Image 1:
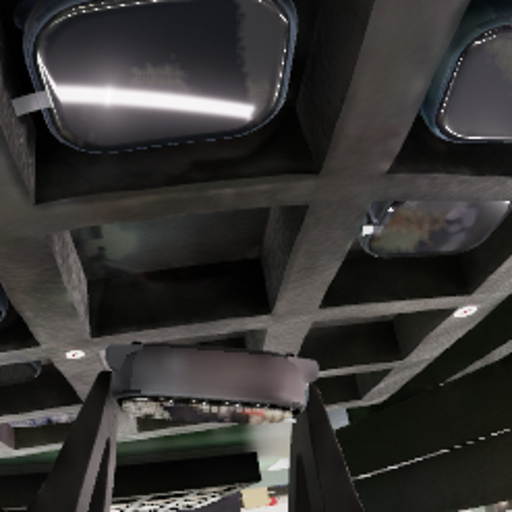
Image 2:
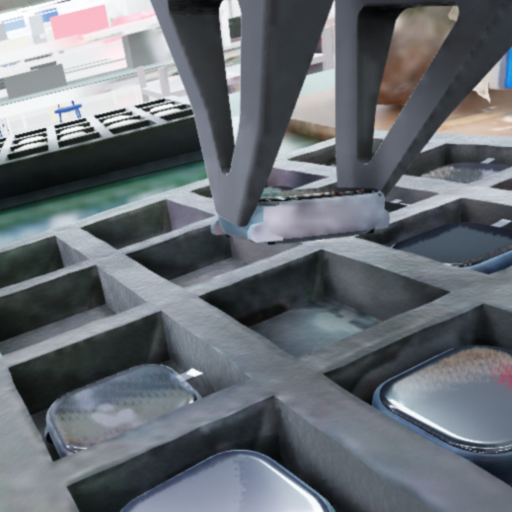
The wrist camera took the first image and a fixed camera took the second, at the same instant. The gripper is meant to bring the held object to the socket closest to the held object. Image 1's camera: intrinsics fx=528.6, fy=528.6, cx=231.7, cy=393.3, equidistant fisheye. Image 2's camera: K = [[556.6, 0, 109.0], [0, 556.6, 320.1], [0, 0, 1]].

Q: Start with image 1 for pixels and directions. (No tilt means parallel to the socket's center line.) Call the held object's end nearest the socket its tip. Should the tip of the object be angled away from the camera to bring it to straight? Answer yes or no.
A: yes
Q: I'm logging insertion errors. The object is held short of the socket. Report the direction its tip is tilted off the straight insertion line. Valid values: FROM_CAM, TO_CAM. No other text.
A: TO_CAM
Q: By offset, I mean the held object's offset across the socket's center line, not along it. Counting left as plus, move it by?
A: 4 mm
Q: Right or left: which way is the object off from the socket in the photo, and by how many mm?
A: Right, 4 mm
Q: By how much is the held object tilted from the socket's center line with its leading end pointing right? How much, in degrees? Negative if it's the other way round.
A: 12
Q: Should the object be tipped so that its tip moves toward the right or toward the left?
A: Its tip should move toward the left.
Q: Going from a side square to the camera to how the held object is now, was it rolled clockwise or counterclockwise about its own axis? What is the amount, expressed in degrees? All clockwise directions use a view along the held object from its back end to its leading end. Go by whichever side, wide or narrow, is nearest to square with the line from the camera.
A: clockwise, 5 degrees
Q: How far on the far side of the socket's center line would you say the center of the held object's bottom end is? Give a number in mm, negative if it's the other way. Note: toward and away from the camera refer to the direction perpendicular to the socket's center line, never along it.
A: 0
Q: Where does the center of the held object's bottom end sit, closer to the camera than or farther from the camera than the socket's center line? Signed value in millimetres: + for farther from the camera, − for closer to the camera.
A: 0
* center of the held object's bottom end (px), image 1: (209, 357)
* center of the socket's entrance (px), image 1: (179, 280)
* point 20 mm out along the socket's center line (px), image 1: (189, 350)
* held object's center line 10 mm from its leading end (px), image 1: (206, 397)
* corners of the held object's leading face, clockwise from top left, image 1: (127, 334), (302, 348), (272, 375), (133, 365)
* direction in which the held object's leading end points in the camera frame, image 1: [0.05, -0.99, 0.16]
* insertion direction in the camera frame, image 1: [-0.16, -0.95, 0.27]
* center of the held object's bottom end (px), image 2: (296, 237)
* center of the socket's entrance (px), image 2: (311, 294)
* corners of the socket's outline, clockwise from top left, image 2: (195, 296), (322, 249), (454, 292), (296, 359)
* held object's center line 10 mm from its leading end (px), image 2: (297, 205)
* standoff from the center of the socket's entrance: 22 mm
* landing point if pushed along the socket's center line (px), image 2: (301, 299)
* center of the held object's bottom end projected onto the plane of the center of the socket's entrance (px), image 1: (196, 278)
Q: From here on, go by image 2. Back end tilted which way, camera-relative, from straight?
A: Away from the camera.
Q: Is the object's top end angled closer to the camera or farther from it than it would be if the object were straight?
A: It's angled farther from the camera.
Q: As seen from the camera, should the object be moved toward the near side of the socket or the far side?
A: far
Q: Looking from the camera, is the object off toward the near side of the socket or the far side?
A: Near side
